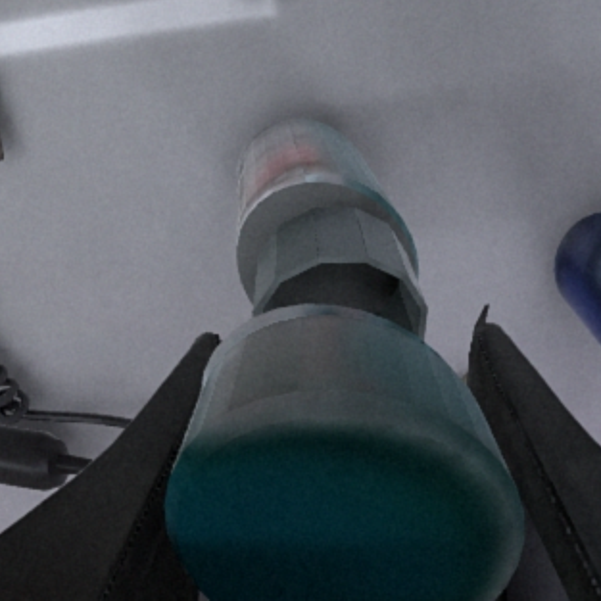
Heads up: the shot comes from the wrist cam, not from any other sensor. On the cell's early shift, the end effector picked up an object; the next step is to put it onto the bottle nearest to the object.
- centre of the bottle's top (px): (340, 330)
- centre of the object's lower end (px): (338, 443)
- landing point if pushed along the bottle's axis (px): (326, 327)
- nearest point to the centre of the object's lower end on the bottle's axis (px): (357, 445)
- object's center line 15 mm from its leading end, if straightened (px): (348, 531)
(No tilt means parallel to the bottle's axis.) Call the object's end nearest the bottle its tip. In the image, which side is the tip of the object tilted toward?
Right
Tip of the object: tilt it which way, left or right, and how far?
6° to the left
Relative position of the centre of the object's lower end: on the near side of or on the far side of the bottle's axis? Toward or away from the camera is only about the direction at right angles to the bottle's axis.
near side
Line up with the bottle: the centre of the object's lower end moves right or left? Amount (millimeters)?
2.4 mm right
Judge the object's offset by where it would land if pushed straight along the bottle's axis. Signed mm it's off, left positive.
2.4 mm
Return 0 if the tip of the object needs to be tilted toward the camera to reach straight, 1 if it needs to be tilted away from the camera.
0
